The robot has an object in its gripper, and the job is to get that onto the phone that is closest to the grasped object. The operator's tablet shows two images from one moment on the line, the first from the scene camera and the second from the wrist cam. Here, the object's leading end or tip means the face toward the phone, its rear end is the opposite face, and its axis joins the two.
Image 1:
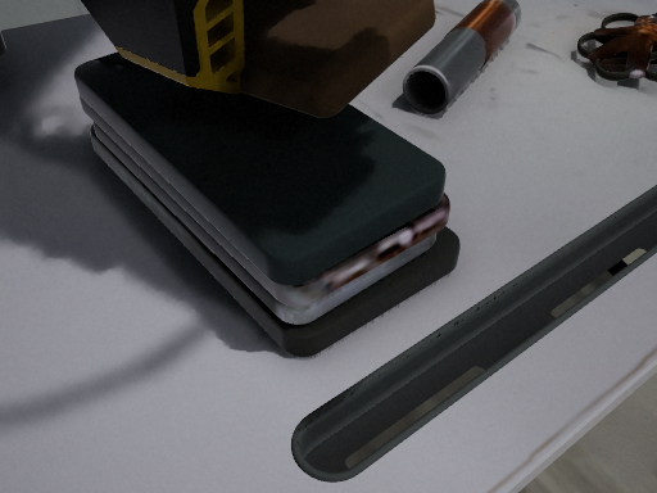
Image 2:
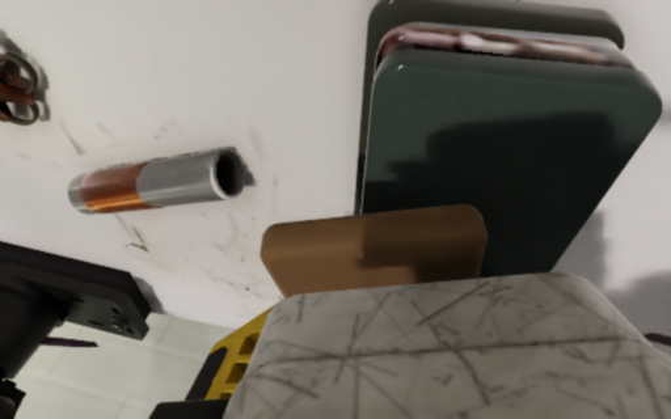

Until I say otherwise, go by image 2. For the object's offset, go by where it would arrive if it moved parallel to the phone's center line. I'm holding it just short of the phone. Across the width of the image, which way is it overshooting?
To the left.
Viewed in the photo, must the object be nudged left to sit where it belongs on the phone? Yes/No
No
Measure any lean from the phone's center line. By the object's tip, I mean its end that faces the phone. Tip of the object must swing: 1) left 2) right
2
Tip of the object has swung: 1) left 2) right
1
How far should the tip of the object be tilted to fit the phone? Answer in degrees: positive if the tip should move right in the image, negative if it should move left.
+13°
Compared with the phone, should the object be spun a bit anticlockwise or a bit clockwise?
clockwise
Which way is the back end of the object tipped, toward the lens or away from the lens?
Away from the lens
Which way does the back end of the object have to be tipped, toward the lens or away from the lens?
Toward the lens
